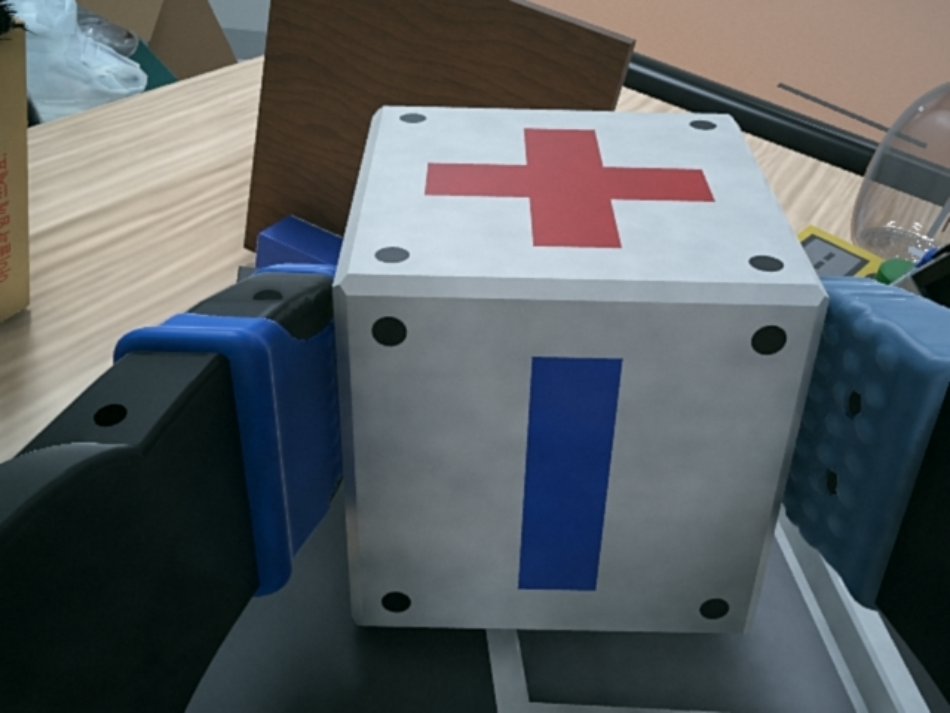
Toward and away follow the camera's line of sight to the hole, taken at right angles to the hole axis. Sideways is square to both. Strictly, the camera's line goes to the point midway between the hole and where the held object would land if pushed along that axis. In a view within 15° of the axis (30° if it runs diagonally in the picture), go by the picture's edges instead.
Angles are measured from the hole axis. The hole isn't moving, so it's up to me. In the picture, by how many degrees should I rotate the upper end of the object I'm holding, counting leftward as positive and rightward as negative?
-11°
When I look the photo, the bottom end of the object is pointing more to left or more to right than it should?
right
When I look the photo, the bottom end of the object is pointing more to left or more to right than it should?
right
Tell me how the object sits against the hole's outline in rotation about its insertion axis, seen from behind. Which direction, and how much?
Clockwise, 7 degrees
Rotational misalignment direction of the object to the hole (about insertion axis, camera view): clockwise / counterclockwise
clockwise
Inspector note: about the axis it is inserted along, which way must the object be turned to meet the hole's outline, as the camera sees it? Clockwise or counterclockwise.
counterclockwise
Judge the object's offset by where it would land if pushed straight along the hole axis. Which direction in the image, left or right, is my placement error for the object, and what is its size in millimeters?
Left, 19 mm
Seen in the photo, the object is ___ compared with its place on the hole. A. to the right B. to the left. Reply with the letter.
B
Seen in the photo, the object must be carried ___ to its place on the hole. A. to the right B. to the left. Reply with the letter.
A
